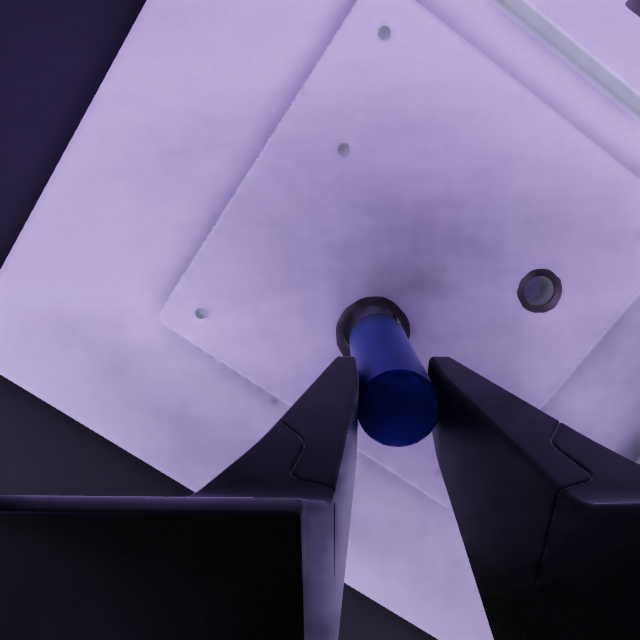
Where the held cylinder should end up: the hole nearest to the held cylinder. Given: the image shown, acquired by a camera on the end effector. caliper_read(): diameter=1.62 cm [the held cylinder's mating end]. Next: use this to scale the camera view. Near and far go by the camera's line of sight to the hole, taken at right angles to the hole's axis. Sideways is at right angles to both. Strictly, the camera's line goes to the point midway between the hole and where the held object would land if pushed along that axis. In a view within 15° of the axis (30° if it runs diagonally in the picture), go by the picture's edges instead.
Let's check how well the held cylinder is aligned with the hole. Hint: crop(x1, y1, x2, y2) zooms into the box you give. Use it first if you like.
crop(300, 270, 460, 430)
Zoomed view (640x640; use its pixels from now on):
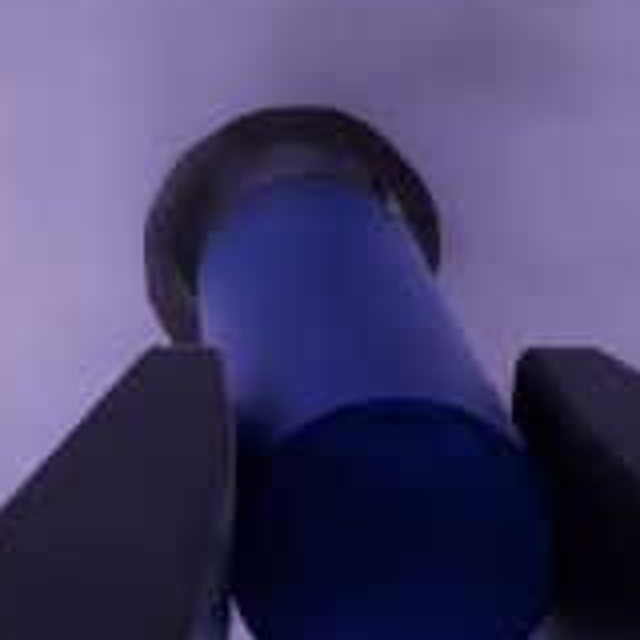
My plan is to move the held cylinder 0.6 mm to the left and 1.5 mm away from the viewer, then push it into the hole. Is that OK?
No. That move goes the wrong way. Move the held cylinder 0.6 mm to the left and 1.5 mm toward the viewer. Then push it straight in.
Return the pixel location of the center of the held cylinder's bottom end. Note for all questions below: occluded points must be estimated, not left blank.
(308, 280)
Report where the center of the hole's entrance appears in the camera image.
(291, 256)
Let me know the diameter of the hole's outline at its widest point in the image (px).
234 px
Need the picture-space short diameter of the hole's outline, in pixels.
223 px
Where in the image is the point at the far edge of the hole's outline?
(329, 361)
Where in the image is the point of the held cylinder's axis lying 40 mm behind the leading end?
(369, 481)
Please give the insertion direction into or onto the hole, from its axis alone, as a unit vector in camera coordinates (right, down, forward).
[0.01, -0.23, 0.97]
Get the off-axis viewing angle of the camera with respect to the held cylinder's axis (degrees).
16°
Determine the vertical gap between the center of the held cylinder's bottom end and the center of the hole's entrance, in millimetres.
2.0 mm
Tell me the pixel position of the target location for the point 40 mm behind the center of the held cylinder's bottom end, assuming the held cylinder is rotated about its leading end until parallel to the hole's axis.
(384, 481)
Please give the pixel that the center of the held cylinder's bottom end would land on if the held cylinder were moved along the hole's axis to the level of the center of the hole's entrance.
(305, 272)
